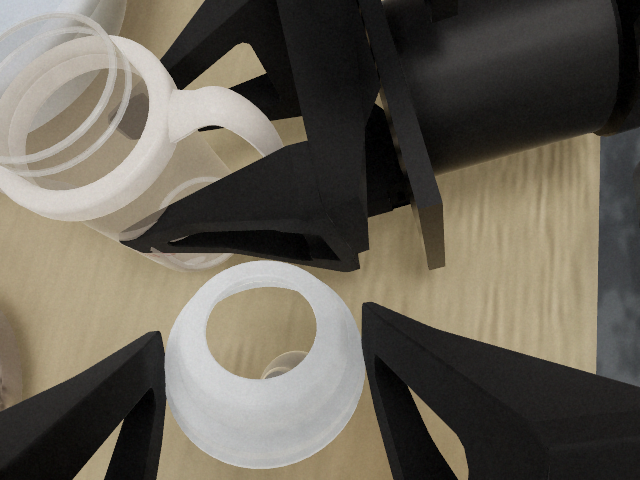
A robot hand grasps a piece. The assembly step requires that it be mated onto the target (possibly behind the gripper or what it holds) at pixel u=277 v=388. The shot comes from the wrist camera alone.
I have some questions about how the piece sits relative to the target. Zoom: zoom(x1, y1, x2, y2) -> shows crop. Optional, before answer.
zoom(80, 170, 390, 480)
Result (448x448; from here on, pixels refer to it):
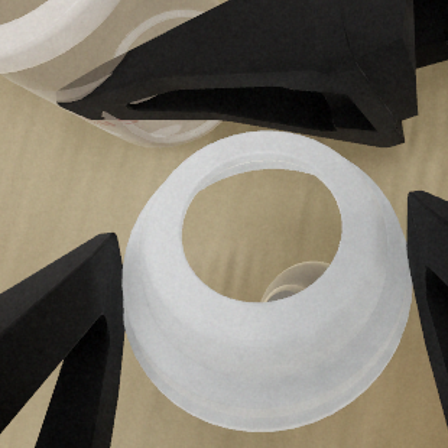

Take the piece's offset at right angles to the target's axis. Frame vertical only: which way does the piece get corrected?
Toward the bottom

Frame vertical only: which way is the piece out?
Toward the top

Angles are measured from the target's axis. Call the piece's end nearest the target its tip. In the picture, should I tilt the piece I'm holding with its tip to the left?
No

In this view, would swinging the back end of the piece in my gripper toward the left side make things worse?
No

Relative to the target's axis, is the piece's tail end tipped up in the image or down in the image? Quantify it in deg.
Up, 17 deg

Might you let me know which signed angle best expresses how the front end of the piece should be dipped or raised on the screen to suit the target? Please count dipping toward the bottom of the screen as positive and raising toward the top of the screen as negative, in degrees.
-17°

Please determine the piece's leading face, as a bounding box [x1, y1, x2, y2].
[125, 157, 409, 432]

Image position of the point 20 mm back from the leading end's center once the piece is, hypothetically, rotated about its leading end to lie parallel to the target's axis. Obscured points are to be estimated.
(233, 271)

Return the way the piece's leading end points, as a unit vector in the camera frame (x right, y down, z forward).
[-0.04, 0.57, 0.82]

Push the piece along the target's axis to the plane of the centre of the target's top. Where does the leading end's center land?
(287, 283)

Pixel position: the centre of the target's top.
(284, 315)

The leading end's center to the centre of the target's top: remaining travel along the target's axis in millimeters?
Can't tell exactly when looking along the axis: roughly 1 to 17 mm. A look from the side would help.
